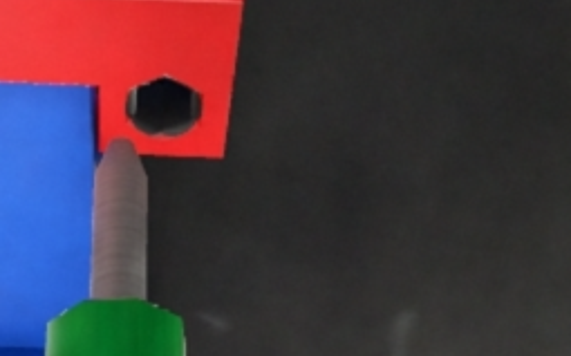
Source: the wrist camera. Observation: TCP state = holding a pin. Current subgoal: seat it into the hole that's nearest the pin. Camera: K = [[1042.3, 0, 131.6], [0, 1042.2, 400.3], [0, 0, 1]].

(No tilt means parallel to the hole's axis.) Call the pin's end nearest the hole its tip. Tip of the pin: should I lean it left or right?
Right.
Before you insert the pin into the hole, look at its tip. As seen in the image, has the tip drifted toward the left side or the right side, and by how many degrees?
The left side, 2 degrees
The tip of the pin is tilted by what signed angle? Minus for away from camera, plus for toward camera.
+7°
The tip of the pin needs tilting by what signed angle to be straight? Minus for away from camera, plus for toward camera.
-7°
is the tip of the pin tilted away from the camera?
no
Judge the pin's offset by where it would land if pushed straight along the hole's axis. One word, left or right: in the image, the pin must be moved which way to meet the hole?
right
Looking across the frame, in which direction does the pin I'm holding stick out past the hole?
To the left.
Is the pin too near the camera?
Yes
